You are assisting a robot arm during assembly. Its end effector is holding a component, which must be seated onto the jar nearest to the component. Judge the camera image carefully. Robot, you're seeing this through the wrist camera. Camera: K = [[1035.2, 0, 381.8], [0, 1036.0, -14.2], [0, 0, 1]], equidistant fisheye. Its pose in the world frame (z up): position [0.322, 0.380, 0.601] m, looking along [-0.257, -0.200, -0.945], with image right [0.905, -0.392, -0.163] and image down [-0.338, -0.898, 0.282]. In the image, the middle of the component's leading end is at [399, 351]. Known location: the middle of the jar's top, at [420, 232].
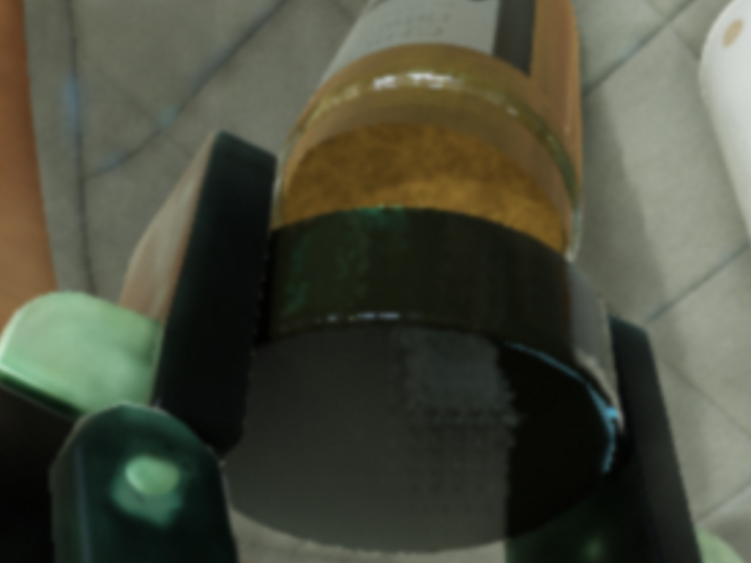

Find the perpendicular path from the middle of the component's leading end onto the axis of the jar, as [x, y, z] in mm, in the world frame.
[-2.7, -1.8, 0.0]

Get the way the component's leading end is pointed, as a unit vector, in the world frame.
[-0.01, 0.29, -0.96]

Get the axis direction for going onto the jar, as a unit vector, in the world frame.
[0.00, 0.00, -1.00]

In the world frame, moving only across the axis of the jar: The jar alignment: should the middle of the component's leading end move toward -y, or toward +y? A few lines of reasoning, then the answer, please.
Move to the right ≈ -1.2 mm, along [0.82, -0.57, 0.00]
Move further from the camera ≈ 3.1 mm, along [-0.57, -0.82, 0.00]
y: -1.2 × -0.57 + 3.1 × -0.82 = -1.9 mm
=> -y

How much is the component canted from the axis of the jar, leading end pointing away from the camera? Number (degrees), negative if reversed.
-14

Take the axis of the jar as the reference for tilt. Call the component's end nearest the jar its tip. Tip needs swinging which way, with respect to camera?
Away from the camera.

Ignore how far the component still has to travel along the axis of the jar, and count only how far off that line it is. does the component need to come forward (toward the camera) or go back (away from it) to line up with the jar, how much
back, 3.1 mm

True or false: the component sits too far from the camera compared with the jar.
False
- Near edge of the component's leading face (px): [448, 208]
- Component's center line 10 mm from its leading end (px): [397, 429]
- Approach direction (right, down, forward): [0.16, -0.28, 0.95]
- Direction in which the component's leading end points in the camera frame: [0.04, -0.53, 0.85]
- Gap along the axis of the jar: 30.0 mm
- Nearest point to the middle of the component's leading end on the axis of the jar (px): [383, 370]
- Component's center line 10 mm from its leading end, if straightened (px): [384, 410]
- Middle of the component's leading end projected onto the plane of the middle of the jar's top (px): [434, 215]
